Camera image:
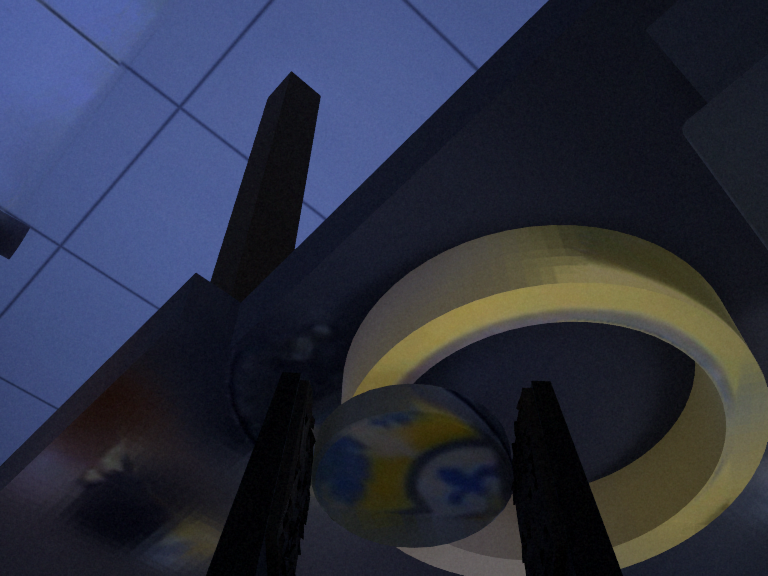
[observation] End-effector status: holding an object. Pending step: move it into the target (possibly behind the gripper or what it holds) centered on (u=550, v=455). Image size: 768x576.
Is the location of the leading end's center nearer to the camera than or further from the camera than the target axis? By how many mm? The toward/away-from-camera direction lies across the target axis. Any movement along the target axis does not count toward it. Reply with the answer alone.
Nearer, 13 mm

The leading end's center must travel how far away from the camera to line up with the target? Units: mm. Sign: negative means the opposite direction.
+13

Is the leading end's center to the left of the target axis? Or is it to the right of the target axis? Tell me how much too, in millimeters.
Left, 32 mm

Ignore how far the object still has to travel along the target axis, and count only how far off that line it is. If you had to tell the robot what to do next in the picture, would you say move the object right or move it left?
I'd say move it right.

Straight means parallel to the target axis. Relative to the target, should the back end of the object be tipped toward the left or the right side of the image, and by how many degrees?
Toward the right side, 2 degrees

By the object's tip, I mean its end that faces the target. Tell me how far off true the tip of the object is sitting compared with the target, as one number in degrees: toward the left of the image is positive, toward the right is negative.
-2°
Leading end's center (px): (412, 449)
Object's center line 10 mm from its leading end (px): (412, 483)
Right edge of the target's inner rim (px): (726, 436)
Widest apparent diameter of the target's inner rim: 349 px
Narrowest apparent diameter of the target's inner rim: 234 px

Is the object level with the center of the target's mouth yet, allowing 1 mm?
No
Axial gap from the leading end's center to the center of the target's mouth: 5 mm
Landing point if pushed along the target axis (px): (411, 433)
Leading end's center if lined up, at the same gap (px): (554, 472)
